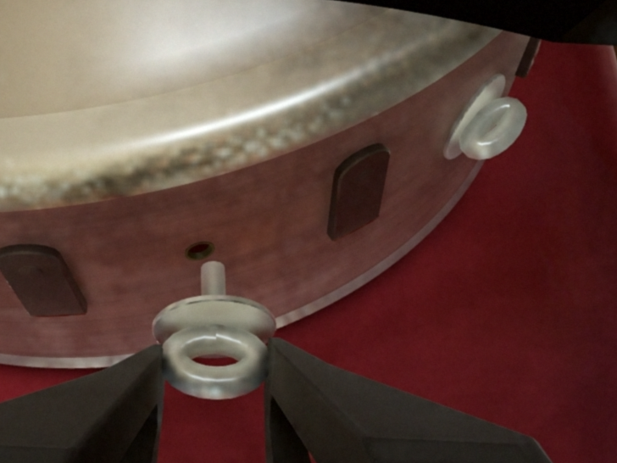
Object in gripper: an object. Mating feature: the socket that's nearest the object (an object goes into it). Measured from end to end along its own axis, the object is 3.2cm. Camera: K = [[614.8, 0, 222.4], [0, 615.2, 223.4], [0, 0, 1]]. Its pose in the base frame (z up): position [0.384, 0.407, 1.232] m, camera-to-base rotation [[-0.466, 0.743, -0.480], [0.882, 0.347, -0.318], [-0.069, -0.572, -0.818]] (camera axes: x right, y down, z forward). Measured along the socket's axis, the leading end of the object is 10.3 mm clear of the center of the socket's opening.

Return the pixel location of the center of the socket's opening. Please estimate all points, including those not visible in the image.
[200, 251]
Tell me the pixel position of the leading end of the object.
[212, 267]
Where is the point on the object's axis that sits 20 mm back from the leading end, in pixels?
[214, 345]
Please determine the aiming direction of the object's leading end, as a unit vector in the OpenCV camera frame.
[-0.03, -0.80, 0.60]
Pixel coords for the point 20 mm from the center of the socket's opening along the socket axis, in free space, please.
[219, 320]
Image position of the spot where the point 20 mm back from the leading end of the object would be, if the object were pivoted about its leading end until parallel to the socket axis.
[235, 344]
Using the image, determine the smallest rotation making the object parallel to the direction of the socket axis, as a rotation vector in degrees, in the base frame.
[-2, 2, 13]
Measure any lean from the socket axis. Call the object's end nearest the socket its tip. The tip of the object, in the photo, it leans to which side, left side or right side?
right
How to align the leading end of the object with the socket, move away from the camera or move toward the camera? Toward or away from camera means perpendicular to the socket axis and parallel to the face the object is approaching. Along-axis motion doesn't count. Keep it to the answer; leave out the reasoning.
Away
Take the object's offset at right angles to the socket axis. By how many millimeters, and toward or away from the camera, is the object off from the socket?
8 mm toward the camera.
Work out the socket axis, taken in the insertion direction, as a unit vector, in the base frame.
[-0.74, -0.67, 0.00]
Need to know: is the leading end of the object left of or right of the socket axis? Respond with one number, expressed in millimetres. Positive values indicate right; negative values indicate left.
2
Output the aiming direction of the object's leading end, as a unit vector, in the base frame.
[-0.87, -0.50, -0.04]
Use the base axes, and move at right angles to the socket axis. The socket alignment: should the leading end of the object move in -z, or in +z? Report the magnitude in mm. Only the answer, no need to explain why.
8 mm -z
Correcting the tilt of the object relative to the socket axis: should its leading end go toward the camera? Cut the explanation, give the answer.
Yes
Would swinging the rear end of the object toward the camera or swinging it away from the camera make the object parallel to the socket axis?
Away
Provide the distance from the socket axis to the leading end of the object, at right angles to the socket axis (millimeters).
8
